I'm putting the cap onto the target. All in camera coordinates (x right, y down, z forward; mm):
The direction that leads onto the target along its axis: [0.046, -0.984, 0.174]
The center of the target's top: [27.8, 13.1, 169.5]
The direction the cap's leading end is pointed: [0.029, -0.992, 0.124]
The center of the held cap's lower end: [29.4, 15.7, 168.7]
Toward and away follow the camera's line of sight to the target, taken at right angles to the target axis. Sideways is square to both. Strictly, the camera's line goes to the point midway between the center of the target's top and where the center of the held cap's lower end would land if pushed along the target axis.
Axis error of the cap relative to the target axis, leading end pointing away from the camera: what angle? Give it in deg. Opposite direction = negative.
-3
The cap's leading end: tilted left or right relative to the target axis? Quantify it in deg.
0 degrees
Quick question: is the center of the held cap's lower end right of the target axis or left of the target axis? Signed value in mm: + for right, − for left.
+1.7
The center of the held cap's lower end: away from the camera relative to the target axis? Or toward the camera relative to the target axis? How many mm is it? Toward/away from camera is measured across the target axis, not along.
0.1 mm toward
